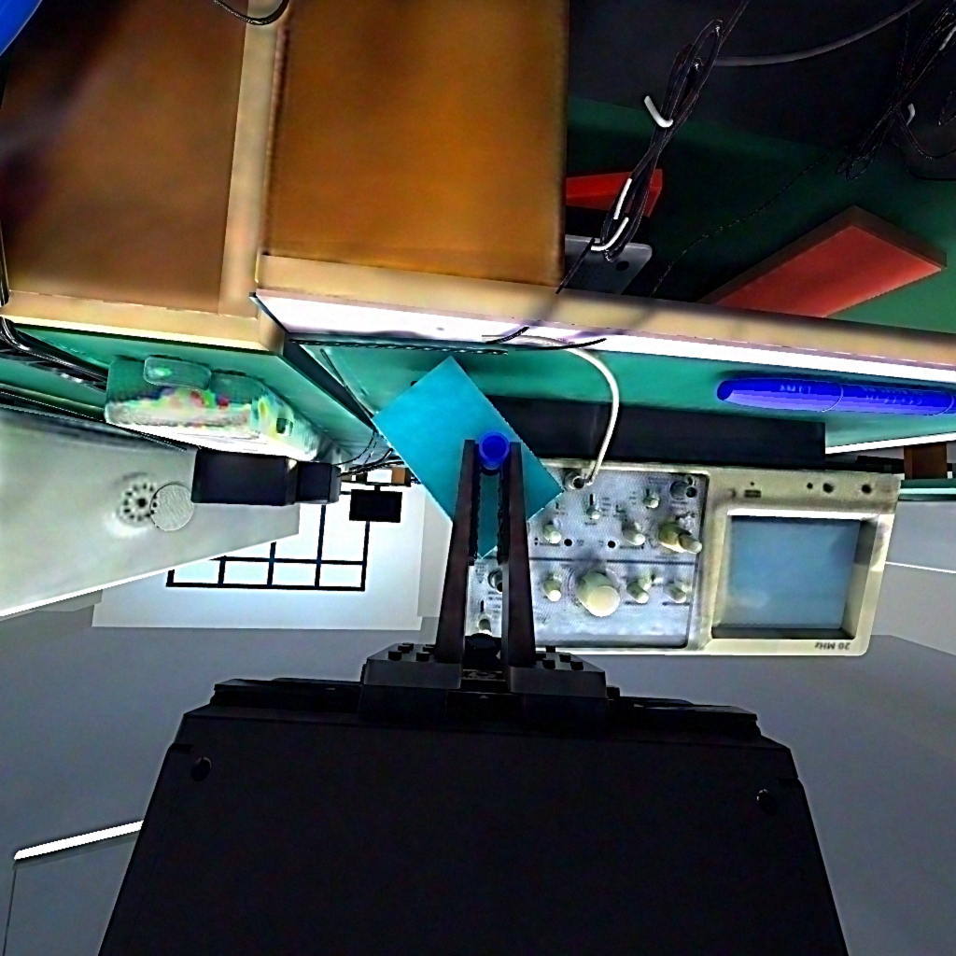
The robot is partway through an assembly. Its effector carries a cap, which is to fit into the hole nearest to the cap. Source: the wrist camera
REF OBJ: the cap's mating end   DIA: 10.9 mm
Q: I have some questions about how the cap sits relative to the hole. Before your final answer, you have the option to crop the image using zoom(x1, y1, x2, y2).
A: zoom(440, 420, 540, 520)
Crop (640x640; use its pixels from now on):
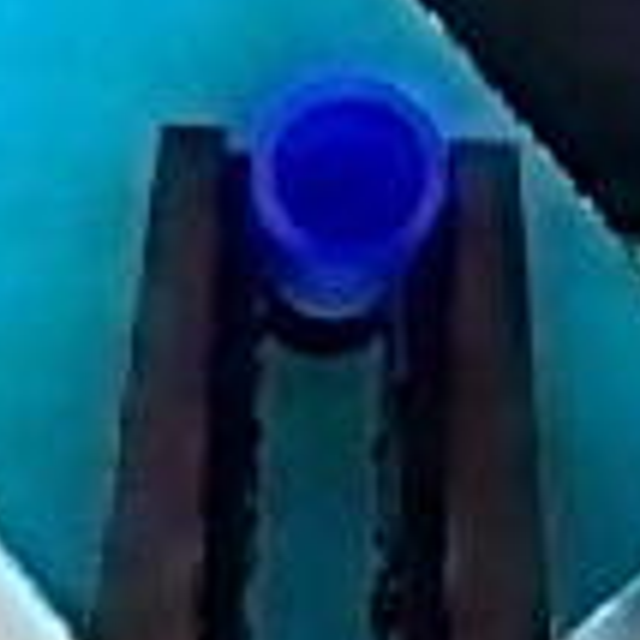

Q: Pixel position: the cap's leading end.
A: (331, 257)

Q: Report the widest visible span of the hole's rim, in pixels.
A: 158

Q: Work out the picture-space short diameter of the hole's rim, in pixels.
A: 153

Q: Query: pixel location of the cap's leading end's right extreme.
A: (398, 257)

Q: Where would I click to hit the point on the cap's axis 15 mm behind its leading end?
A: (340, 212)

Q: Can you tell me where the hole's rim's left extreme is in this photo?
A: (245, 279)

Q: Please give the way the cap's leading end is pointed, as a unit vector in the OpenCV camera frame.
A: [0.01, 0.13, 0.99]

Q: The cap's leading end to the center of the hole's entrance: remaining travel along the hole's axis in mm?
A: Can't tell exactly when looking along the axis: probably 8 to 25 mm. A side view would settle it.

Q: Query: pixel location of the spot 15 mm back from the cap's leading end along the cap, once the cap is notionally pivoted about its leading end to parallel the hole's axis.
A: (339, 228)

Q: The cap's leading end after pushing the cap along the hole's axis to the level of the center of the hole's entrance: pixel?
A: (324, 280)

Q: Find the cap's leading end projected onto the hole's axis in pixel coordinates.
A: (331, 256)
